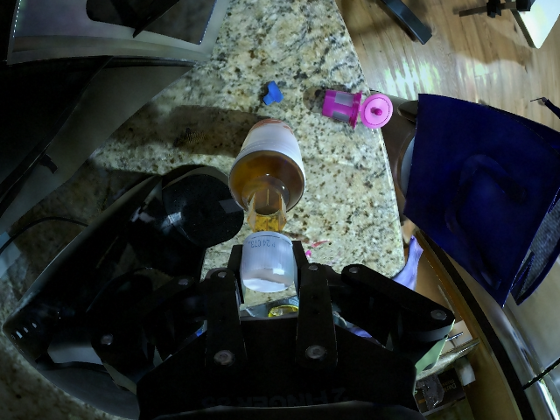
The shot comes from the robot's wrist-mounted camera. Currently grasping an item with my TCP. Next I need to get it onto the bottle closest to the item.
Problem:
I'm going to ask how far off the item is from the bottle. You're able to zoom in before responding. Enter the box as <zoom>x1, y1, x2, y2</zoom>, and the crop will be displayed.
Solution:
<zoom>190, 180, 320, 310</zoom>
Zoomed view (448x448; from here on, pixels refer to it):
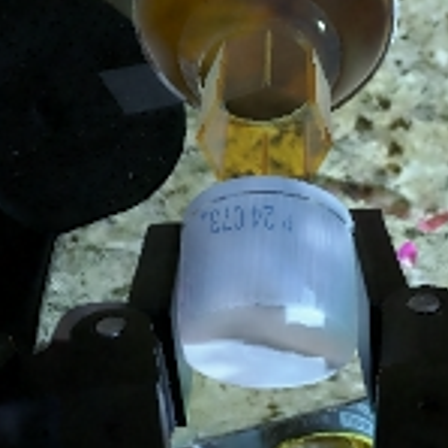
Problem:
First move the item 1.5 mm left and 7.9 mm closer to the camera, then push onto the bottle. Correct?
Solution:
Not yet. Swing the item's back end 15.3 deg closer to the camera, pivoting on its leading end. Then make that move, and guide it straight on.
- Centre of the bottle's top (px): (264, 142)
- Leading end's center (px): (267, 229)
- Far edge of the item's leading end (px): (264, 275)
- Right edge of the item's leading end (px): (353, 232)
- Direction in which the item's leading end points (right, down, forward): [-0.01, -0.72, 0.69]
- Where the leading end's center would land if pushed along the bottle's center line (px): (270, 176)
